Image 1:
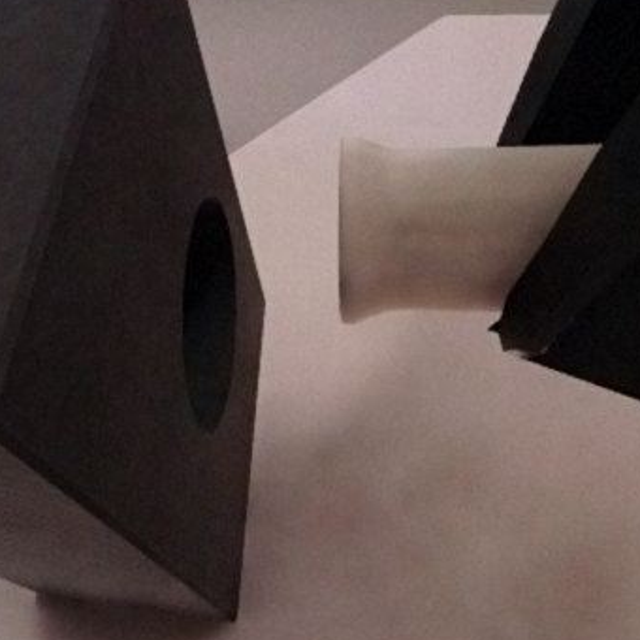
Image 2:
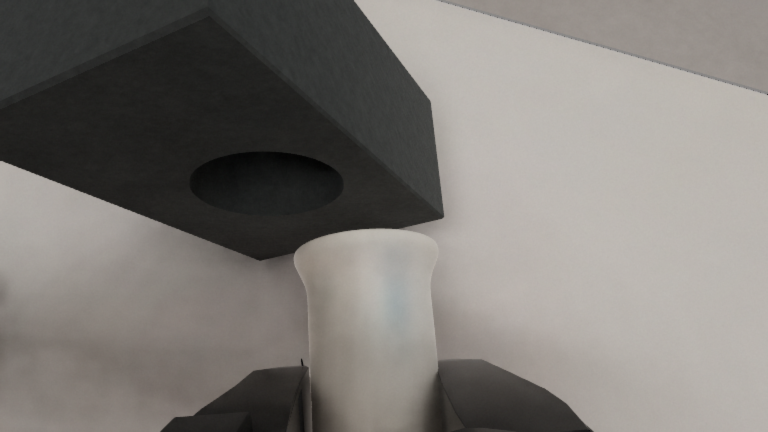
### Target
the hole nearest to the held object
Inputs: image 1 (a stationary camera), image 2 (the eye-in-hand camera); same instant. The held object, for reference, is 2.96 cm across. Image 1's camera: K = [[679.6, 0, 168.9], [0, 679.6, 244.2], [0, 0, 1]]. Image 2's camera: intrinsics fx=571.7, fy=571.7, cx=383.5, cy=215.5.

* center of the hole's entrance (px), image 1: (213, 313)
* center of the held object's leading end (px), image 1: (341, 230)
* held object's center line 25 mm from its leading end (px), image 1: (515, 229)
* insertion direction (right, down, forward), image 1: [-0.96, 0.01, 0.29]
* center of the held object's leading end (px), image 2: (366, 251)
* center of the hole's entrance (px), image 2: (268, 187)
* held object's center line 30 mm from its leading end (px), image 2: (376, 403)
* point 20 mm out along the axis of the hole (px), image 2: (268, 275)
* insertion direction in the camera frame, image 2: [-0.07, -0.93, 0.37]
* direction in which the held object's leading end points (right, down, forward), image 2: [-0.08, -0.93, 0.35]
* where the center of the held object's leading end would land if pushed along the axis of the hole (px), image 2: (361, 177)
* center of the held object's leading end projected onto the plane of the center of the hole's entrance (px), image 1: (236, 231)
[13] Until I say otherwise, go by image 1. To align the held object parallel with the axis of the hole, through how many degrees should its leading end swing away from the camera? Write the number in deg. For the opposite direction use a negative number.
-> 1
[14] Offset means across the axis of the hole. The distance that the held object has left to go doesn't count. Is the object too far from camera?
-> Yes
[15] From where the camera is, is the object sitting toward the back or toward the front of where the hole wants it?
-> back
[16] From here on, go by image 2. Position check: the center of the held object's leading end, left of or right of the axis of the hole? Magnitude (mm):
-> right, 20.3 mm
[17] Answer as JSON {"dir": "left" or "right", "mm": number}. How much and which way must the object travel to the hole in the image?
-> {"dir": "left", "mm": 20.3}
